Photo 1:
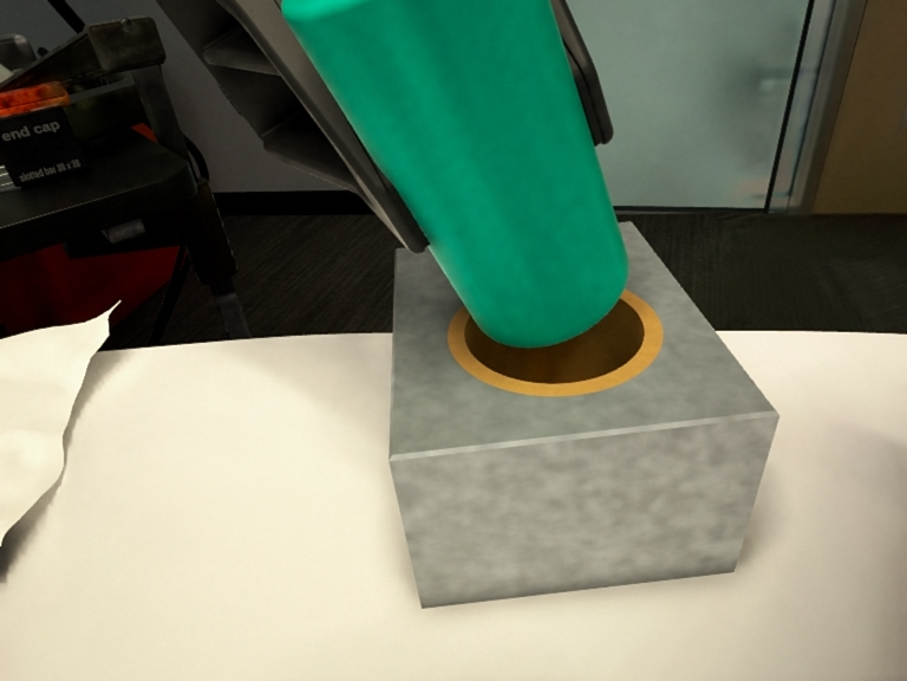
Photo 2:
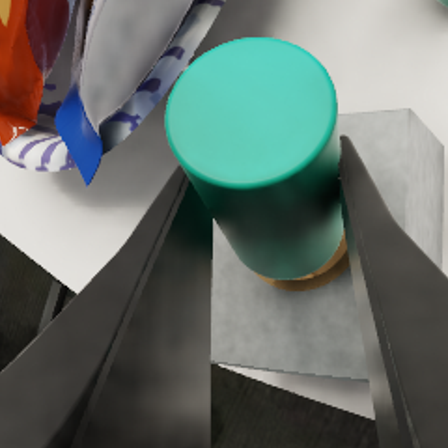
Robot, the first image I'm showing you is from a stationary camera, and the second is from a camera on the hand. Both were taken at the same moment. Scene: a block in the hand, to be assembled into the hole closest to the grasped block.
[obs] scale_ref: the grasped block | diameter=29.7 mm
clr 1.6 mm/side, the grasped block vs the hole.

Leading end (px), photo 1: [547, 284]
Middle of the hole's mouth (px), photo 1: [552, 327]
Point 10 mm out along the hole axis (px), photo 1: [552, 280]
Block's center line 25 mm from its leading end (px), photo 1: [498, 176]
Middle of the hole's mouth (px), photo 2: [299, 218]
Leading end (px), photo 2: [286, 224]
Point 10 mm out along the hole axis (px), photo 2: [281, 212]
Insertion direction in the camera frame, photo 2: [0.43, 0.24, 0.87]
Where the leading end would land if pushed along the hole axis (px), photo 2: [299, 228]
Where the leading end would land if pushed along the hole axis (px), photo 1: [547, 319]

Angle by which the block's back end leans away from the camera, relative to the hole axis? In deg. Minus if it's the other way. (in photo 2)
-16

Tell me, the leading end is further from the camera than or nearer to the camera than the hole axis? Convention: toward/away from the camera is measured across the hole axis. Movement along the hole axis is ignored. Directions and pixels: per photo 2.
Nearer

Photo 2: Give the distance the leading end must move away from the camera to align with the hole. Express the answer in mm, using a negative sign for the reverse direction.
1.0

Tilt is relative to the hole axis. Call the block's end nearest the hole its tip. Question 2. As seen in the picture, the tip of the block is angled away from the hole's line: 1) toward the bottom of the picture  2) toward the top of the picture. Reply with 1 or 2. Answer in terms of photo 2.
1

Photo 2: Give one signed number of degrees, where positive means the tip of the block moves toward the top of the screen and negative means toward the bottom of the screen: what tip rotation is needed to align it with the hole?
17

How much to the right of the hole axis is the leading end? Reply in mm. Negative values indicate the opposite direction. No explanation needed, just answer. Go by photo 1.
-0.8

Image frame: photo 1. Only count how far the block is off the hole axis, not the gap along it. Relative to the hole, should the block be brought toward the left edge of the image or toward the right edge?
It should be brought toward the right edge.
